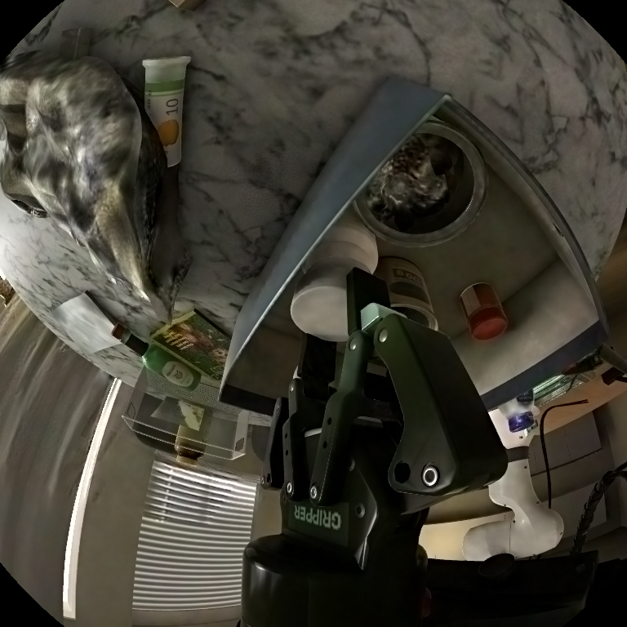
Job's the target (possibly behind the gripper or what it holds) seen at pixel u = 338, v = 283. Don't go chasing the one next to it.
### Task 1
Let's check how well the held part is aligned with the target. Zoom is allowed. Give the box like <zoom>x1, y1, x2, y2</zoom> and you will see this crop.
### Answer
<zoom>240, 200, 400, 360</zoom>
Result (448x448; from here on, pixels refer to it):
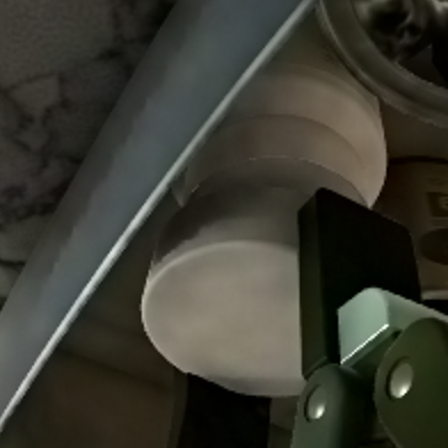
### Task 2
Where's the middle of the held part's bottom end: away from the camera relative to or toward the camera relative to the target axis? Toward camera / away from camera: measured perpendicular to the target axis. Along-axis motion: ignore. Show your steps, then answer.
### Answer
Leading end at (266, 271), target at (276, 233)
Gap along the axis ≈ 8.2 mm
Pushed straight on, it lands at (267, 243)
Its miss has a component of 9.9 px away from the camera
Scale that way ≈ 3.38 px/mm
Offset = 9.9 / 3.38 = 2.9 mm
Answer: Away
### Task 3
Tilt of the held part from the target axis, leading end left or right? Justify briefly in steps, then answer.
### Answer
Leading end at (266, 271)
10 mm back along its center line: (262, 308)
If it were straight, that would be at (266, 308)
The difference has a component of 3.9 px left
At about 5.07 px/mm, that's 3.9 / 5.07 = 0.8 mm
Its rear end leans asin(0.8 / 10) = 5° that way, so its leading end points right
Answer: Right
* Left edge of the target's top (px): (178, 233)
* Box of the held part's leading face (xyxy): [155, 185, 380, 341]
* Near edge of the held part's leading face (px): (266, 184)
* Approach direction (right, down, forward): [0.06, -0.77, 0.64]
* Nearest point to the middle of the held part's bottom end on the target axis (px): (276, 262)
